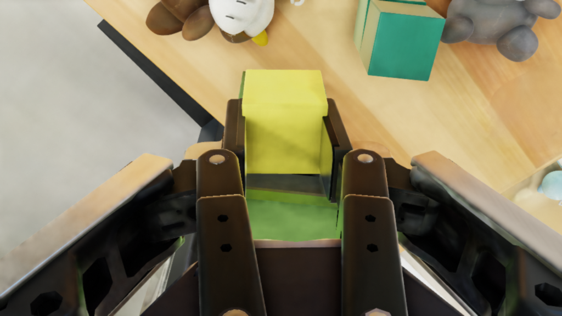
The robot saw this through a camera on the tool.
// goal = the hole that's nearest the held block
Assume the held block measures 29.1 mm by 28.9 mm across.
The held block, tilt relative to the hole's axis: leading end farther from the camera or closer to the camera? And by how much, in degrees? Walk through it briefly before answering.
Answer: Leading end at (282, 152)
20 mm back along its center line: (283, 108)
If it were straight, that would be at (289, 107)
The difference has a component of 1.6 px closer to the camera
At about 1.14 px/mm, that's 1.6 / 1.14 = 1.4 mm
Its rear end leans asin(1.4 / 20) = 4° that way, so its leading end points farther from the camera
Answer: farther, 4 degrees
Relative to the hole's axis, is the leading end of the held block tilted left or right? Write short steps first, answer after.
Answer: Leading end at (282, 152)
20 mm back along its center line: (283, 108)
If it were straight, that would be at (289, 107)
The difference has a component of 5.8 px left
At about 2.67 px/mm, that's 5.8 / 2.67 = 2.2 mm
Its rear end leans asin(2.2 / 20) = 6° that way, so its leading end points right
Answer: right
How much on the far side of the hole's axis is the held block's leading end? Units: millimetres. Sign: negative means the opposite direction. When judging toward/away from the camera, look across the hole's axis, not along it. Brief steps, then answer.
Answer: Leading end at (282, 152), hole at (288, 166)
Gap along the axis ≈ 8.1 mm
Pushed straight in, it lands at (279, 169)
Its miss has a component of 4.0 px closer to the camera
Scale that way ≈ 1.32 px/mm
Offset = 4.0 / 1.32 = 3.0 mm
Answer: -3.0
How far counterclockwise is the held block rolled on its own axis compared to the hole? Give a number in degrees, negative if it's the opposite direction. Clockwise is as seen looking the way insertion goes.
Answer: +1
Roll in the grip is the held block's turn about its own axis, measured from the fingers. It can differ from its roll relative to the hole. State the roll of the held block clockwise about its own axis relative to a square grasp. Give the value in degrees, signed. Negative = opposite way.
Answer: 0
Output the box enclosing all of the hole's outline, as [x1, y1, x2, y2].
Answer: [244, 141, 333, 195]
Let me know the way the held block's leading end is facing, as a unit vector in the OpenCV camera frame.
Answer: [-0.02, 0.81, 0.58]
